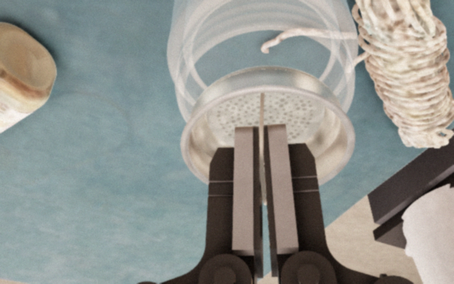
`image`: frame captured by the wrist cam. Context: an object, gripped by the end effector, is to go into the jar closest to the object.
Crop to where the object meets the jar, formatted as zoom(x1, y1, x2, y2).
zoom(110, 0, 380, 270)
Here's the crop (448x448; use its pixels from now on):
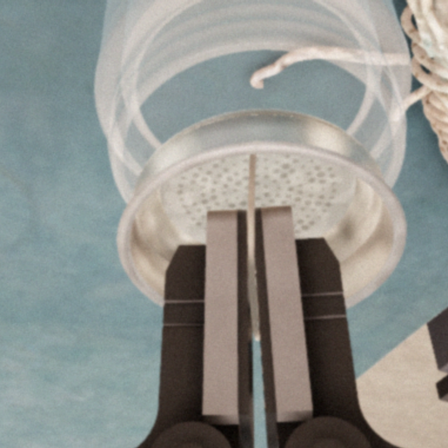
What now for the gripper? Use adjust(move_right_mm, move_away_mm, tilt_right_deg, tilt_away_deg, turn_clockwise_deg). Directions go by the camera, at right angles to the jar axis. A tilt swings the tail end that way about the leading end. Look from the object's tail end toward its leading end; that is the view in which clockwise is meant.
adjust(0.4, -0.6, 1, -1, 0)
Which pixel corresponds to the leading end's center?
[256, 190]
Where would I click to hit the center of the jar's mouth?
[256, 165]
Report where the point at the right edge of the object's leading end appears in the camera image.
[369, 182]
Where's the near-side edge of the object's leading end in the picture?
[249, 103]
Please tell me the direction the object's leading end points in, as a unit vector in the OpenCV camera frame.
[0.01, -0.76, 0.65]
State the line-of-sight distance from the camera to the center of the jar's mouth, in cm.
15.4 cm
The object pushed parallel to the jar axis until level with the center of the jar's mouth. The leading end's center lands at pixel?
[255, 167]
